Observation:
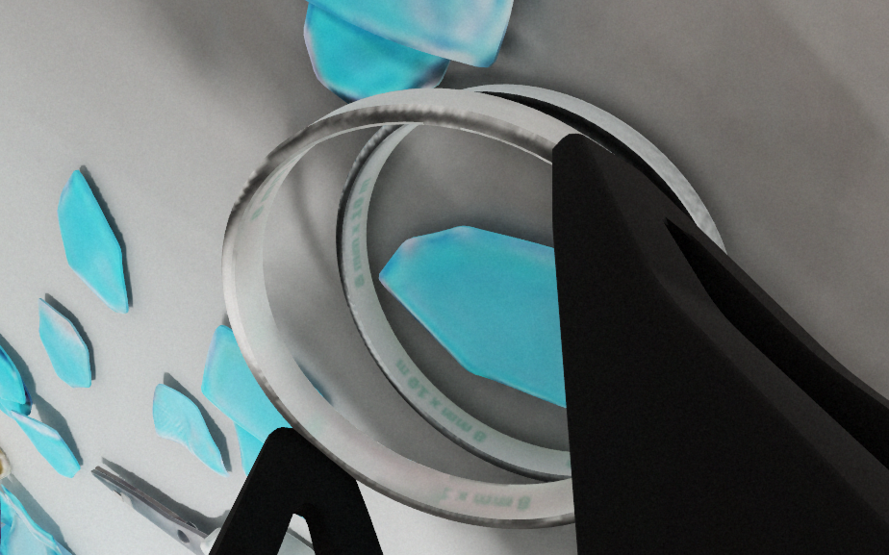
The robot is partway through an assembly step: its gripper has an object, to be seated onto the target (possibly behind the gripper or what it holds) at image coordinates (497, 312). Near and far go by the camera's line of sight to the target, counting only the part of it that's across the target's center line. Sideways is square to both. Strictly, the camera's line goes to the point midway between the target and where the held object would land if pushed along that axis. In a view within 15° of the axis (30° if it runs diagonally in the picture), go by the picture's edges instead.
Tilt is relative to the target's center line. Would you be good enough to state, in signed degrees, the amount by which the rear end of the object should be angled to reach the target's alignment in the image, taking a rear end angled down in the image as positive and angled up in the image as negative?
-12°
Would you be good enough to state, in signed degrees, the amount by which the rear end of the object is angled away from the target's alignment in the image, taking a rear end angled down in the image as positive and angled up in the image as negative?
+12°
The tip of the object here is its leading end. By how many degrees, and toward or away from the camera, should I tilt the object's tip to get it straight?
6 degrees, toward the camera.
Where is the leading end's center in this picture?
(455, 326)
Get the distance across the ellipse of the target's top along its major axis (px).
443 px
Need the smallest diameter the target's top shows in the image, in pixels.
338 px
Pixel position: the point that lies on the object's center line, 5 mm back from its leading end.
(446, 343)
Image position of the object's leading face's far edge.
(351, 432)
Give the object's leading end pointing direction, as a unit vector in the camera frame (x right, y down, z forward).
[0.29, -0.48, 0.83]
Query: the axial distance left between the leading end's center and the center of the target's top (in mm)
10.5 mm
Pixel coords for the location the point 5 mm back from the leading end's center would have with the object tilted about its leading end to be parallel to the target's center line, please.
(439, 340)
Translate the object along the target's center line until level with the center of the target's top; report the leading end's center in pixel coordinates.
(484, 299)
